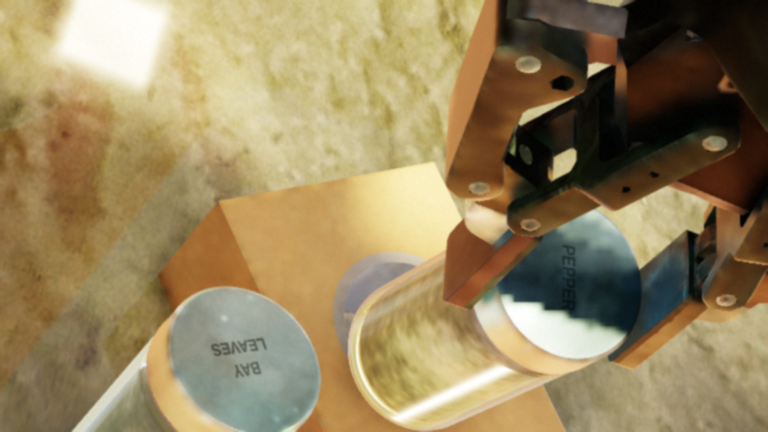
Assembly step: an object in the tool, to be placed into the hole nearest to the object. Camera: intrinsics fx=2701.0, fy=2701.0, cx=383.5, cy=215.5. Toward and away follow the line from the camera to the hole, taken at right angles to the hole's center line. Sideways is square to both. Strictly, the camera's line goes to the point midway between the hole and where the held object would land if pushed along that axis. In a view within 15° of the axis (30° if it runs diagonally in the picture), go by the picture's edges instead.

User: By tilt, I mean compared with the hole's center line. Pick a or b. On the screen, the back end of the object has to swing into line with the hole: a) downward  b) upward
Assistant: b

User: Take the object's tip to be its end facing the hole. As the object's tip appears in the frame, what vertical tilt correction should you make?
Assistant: Tip tilted down

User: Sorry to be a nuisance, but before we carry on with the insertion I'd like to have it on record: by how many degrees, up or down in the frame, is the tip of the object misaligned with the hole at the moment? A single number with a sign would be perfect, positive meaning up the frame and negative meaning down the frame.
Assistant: +8°

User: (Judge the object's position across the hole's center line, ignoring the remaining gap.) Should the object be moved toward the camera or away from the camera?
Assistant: away from the camera

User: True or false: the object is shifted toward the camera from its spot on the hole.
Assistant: True

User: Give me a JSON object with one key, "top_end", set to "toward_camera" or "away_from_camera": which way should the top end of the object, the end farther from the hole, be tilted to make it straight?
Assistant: {"top_end": "away_from_camera"}

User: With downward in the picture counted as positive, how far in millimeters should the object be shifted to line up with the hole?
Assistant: -5.2 mm

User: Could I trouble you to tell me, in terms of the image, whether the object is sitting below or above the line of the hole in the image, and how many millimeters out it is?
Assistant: Below, 5.2 mm
